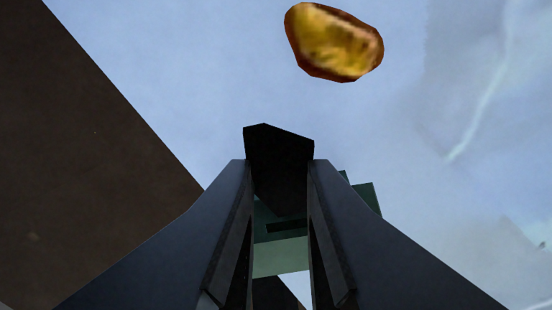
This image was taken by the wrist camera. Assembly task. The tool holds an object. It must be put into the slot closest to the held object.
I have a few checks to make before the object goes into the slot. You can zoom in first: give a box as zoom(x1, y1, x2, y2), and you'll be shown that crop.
zoom(210, 100, 380, 270)
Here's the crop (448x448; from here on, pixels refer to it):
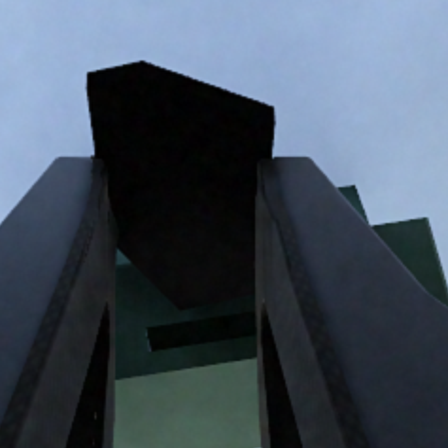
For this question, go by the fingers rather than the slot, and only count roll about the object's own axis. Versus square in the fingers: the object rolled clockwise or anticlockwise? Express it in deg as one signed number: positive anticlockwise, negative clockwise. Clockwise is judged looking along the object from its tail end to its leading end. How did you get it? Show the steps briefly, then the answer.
Across its leading end, its midline runs from (175, 304) to (234, 299)
Square in the fingers, that would run from (175, 304) to (234, 299)
So it's rolled about 0°
Final answer: 0
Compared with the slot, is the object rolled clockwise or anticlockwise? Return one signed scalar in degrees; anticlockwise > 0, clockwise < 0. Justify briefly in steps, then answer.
Across its leading end, its midline runs from (175, 304) to (234, 299)
Matched to the slot, that would run from (175, 307) to (234, 296)
So it's rolled about 7° clockwise
Final answer: -7
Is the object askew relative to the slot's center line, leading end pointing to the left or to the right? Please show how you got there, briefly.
Leading end at (204, 301)
30 mm back along its center line: (160, 124)
If it were straight, that would be at (187, 158)
The difference has a component of 23.9 px to the left
At about 11.17 px/mm, that's 23.9 / 11.17 = 2.1 mm
Its tail end leans asin(2.1 / 30) = 4° that way, so its leading end points to the right
Final answer: right
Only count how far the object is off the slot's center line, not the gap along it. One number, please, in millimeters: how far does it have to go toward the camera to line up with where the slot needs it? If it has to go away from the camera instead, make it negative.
+2.0 mm
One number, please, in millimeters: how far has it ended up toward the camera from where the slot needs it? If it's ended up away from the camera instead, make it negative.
-2.0 mm
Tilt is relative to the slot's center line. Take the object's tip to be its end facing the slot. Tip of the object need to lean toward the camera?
No
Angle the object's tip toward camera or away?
away
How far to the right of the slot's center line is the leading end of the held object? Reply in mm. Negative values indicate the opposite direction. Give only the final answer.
-1.9
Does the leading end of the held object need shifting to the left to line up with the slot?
no
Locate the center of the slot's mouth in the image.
(224, 327)
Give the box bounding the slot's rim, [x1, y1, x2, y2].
[145, 303, 304, 351]
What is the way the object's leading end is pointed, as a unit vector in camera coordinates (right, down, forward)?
[0.15, 0.63, 0.76]
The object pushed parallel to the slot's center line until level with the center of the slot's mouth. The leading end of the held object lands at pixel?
(206, 313)
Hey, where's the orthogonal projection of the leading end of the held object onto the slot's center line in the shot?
(223, 316)
